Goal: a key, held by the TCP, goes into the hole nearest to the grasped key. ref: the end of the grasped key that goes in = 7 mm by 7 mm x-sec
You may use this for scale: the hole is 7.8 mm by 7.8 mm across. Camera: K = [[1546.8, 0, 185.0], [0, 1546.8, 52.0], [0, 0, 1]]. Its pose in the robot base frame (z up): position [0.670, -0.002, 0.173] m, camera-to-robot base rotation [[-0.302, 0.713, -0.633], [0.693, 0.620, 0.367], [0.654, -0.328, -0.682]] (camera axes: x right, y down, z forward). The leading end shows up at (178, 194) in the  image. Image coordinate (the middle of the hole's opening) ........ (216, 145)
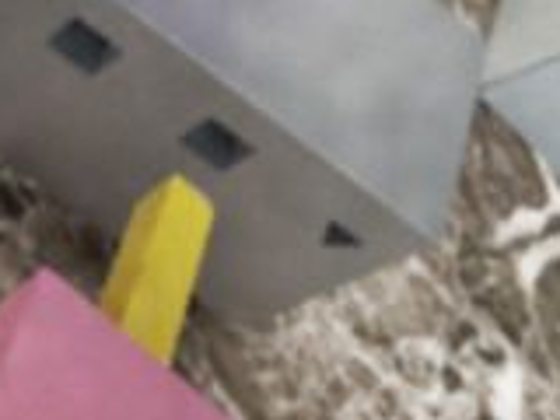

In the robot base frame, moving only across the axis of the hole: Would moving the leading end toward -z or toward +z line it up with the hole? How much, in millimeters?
3.4 mm -z

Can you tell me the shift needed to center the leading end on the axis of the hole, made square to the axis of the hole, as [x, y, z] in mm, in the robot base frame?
[0.0, 4.5, -3.4]

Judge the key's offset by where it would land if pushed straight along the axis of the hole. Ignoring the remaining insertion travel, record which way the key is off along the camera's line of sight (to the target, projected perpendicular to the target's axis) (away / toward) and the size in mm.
Toward, 5.3 mm

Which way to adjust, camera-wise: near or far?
Far.

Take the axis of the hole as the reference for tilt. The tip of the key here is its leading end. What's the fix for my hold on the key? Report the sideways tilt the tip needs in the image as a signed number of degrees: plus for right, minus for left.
2°

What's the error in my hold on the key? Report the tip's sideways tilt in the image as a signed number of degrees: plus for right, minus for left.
-2°

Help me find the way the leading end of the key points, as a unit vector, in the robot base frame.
[-0.95, 0.13, -0.29]

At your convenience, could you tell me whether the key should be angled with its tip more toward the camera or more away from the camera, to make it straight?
Toward

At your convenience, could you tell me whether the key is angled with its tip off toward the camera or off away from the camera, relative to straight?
Away

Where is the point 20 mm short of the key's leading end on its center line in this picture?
(144, 298)

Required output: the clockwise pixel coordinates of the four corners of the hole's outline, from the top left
(175, 139), (210, 117), (257, 151), (221, 172)

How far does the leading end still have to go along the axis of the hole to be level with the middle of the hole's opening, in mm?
12.9 mm

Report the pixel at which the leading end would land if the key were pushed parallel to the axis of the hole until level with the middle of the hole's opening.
(209, 116)

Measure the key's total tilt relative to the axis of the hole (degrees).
19
